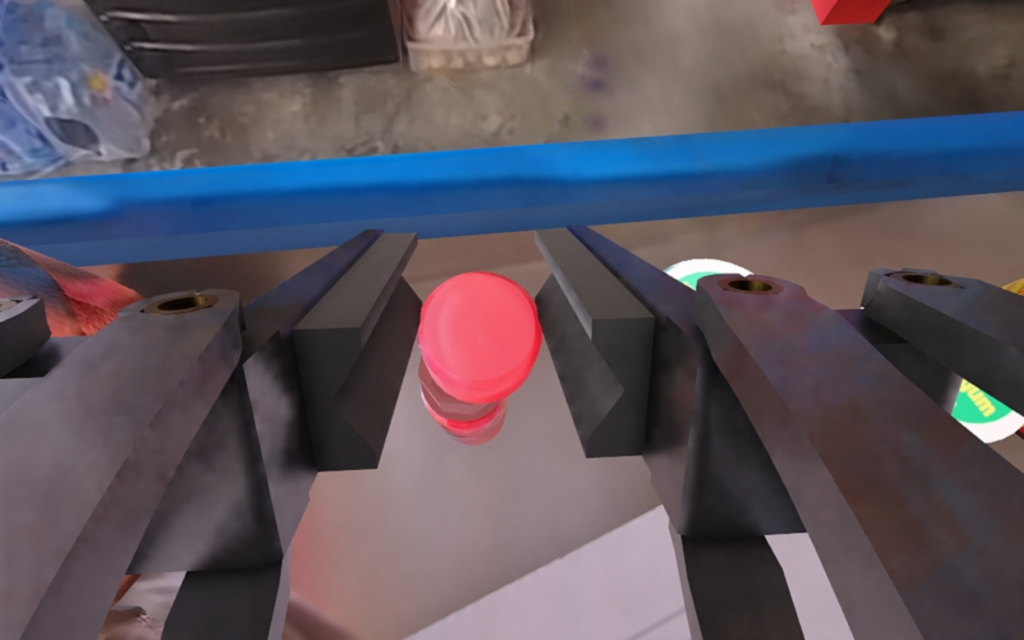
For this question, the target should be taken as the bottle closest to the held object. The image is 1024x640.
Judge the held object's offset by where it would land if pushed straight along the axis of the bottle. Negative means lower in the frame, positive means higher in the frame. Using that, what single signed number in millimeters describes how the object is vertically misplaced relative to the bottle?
+2.0 mm
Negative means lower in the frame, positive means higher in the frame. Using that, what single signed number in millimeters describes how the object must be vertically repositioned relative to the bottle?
-2.0 mm
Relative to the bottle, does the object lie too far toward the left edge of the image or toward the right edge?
It lies too far toward the right edge.
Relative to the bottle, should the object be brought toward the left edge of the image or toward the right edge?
It should be brought toward the left edge.
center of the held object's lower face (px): [480, 348]
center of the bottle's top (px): [460, 363]
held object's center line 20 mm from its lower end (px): [479, 324]
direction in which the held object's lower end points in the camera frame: [-0.05, 0.32, 0.95]
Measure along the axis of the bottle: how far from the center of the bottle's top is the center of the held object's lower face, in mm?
Unclear when looking along the axis: probably 1 to 16 mm. A look from the side would settle it.
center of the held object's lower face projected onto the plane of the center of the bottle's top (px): [481, 356]
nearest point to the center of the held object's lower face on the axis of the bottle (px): [458, 355]
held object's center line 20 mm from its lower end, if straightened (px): [478, 323]
